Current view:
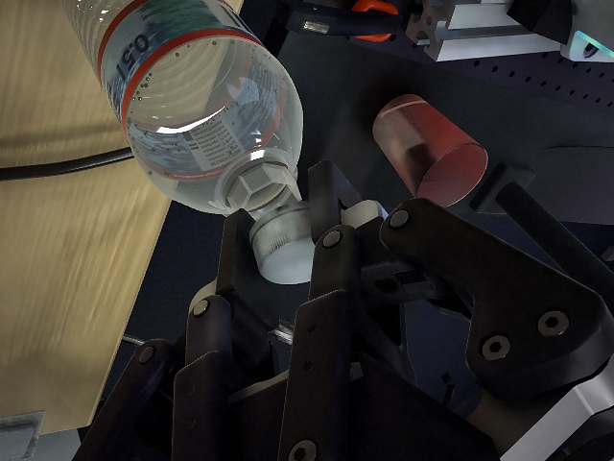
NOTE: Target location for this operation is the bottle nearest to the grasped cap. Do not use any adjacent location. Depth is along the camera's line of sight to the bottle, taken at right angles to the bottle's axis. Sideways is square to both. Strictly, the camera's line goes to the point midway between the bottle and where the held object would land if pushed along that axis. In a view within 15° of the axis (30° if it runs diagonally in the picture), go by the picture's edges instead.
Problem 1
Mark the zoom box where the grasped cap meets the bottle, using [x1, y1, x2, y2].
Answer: [180, 90, 380, 290]
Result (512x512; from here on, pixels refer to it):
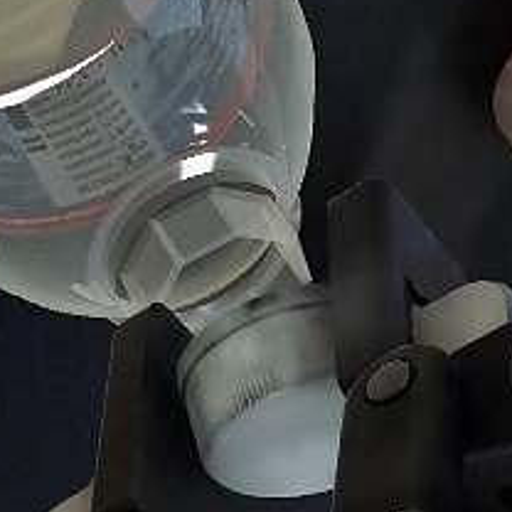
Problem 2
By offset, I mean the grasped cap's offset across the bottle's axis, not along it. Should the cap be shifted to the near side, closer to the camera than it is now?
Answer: No
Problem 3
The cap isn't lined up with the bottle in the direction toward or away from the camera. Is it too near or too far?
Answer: Too near
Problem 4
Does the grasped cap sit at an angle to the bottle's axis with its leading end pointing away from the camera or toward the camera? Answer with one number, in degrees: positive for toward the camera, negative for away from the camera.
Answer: 5
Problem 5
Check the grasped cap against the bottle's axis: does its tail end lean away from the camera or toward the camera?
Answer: Away
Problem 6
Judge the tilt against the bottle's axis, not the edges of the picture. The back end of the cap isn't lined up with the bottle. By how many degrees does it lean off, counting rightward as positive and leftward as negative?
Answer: -15°
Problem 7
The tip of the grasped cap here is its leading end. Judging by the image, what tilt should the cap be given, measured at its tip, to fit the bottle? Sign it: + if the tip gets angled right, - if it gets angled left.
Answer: -15°
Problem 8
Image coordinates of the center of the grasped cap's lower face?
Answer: [294, 354]
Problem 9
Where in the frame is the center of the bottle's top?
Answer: [230, 298]
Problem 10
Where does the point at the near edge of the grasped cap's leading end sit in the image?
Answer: [253, 296]
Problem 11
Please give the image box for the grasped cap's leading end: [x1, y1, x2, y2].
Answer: [176, 281, 410, 420]
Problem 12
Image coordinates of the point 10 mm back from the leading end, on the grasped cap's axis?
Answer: [314, 424]
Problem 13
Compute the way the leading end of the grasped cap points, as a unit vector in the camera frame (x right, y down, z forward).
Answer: [-0.24, -0.82, 0.52]
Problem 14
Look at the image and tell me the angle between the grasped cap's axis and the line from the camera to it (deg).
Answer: 58
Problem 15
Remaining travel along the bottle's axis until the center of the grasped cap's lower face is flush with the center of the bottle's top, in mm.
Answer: 17 mm
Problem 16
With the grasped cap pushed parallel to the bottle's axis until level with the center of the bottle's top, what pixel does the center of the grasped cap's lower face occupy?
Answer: [236, 267]
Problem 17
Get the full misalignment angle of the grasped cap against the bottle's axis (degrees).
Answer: 16
